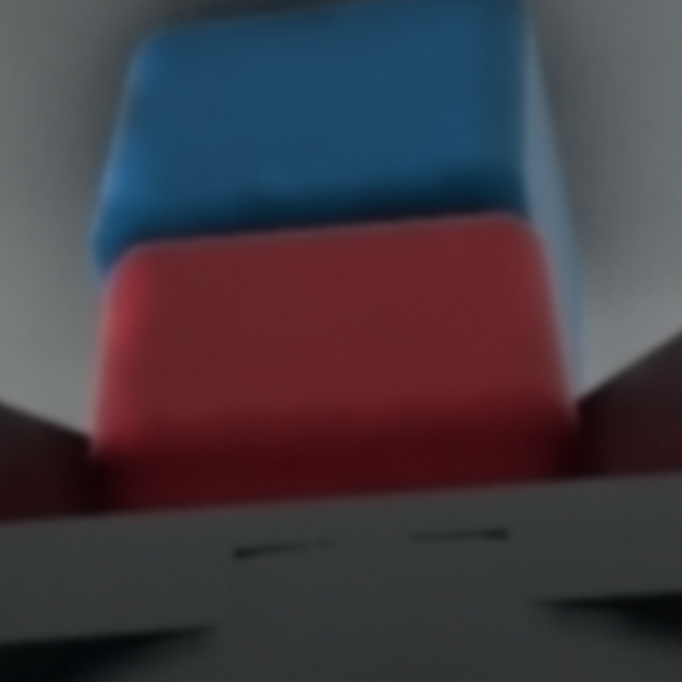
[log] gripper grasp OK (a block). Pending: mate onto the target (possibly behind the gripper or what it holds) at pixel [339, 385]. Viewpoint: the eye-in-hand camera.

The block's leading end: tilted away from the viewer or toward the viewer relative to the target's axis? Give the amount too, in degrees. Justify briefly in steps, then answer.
If it were straight, the block would be seen about 37° from end-on
It's seen about 28° from end-on
Its tail end leans 37 - 28 = 9° toward the viewer, so its leading end points away from the viewer
=> 9° away

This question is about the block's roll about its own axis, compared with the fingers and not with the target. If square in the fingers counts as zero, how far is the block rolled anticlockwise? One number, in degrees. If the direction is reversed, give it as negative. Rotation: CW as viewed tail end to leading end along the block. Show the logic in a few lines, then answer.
Across its leading end, its midline runs from [135, 434] to [549, 399]
Square in the fingers, that would run from [135, 432] to [550, 401]
So it's rolled about 1° anticlockwise
=> 1

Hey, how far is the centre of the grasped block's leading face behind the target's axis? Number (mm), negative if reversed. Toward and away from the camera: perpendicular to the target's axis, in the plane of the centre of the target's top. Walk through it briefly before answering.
Leading end at [343, 416], target at [339, 385]
Gap along the axis ≈ 5.5 mm
Pushed straight on, it lands at [348, 362]
Its miss has a component of 24.2 px toward the viewer
Scale that way ≈ 13.48 px/mm
Offset = 24.2 / 13.48 = 1.8 mm
=> -1.8

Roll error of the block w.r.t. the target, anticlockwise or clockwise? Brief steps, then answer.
Across its leading end, its midline runs from [135, 434] to [549, 399]
Matched to the target, that would run from [139, 455] to [547, 377]
So it's rolled about 7° clockwise
=> Clockwise

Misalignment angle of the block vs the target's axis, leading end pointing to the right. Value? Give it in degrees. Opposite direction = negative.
-4

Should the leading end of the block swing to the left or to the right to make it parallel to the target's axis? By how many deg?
4° right
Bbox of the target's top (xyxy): [86, 185, 579, 570]
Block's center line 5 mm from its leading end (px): [344, 458]
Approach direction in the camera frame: [0.02, -0.52, 0.85]
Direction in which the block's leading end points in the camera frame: [-0.06, -0.40, 0.92]
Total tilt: 9°
